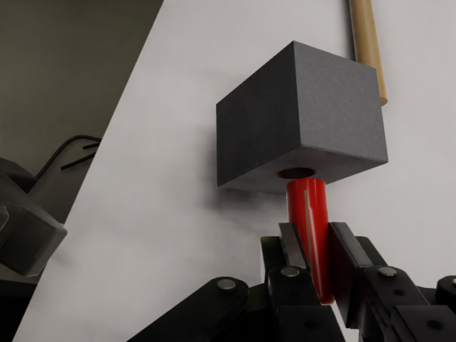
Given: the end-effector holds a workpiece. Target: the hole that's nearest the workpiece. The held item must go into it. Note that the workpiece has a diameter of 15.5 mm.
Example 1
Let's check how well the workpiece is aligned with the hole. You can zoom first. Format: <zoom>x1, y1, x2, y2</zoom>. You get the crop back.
<zoom>220, 162, 400, 342</zoom>
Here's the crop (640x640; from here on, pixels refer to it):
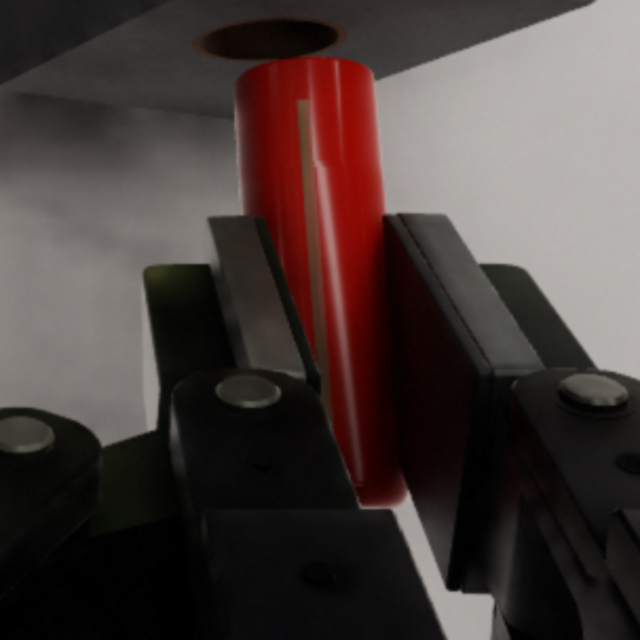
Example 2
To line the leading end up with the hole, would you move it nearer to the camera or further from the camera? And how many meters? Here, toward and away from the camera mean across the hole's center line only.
0.0075 m further
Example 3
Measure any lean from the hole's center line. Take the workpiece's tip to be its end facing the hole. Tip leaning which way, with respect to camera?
Away from the camera.
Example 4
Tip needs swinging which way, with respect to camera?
Toward the camera.
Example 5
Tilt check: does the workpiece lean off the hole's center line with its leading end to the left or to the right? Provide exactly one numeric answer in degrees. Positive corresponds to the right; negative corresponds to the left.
0
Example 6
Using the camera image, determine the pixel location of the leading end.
(302, 79)
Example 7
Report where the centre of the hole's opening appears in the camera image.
(269, 40)
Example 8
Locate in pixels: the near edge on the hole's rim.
(267, 20)
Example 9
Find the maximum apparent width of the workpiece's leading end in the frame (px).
141
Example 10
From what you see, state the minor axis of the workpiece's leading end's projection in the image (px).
45
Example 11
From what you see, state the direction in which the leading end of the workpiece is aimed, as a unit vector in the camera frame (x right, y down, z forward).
[-0.01, -0.93, 0.36]
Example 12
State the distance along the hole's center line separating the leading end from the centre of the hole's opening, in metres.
0.0070
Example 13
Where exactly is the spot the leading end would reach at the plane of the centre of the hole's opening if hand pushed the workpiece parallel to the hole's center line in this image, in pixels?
(298, 19)
